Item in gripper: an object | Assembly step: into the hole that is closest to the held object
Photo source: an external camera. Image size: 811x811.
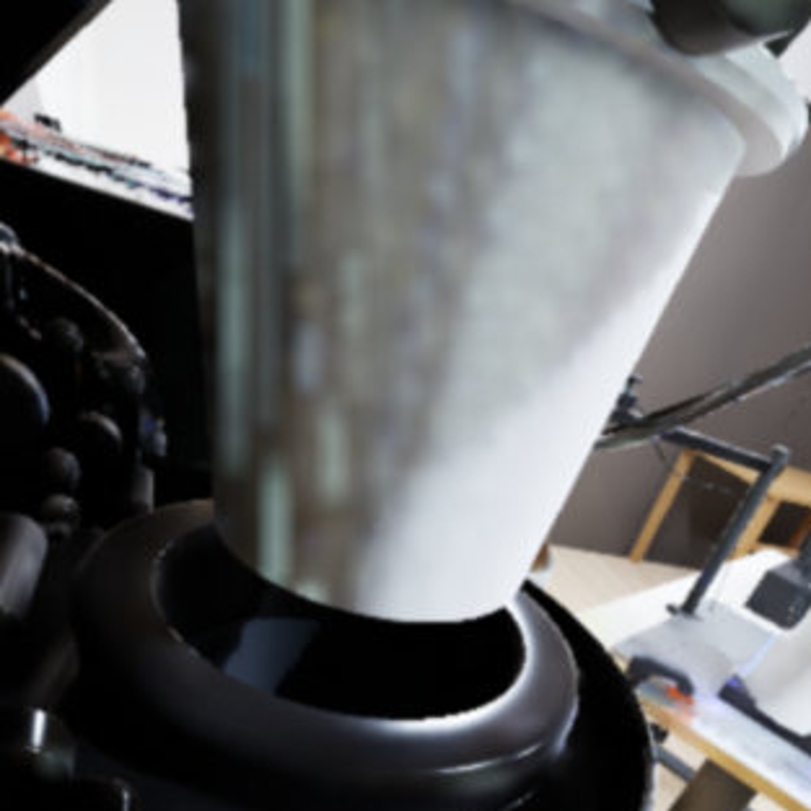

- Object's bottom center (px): (375, 538)
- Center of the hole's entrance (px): (352, 599)
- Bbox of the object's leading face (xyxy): [213, 475, 521, 622]
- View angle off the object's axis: 66.1°
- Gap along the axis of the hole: 10 mm
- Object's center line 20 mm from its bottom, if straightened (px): (421, 357)
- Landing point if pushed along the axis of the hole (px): (357, 608)

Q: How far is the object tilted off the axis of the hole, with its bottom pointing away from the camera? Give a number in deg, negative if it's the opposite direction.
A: 1.5

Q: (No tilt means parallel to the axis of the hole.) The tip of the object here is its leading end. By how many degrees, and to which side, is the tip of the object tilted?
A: 2.2° to the right

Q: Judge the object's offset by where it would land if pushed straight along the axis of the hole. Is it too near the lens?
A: Yes

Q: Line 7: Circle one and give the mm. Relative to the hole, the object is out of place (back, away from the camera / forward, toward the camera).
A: Forward, toward the camera, 2 mm
